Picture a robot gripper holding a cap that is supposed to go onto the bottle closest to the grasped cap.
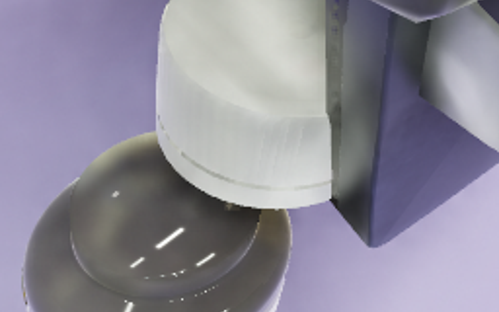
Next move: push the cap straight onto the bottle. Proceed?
No. Move the cap 8.6 mm left and 5.2 mm towards the camera. Then guide it straight on.
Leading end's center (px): (282, 118)
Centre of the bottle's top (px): (172, 196)
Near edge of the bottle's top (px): (156, 274)
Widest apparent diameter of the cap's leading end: 235 px
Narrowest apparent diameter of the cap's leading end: 169 px
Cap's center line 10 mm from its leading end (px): (294, 51)
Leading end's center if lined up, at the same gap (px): (175, 156)
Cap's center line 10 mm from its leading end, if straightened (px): (296, 54)
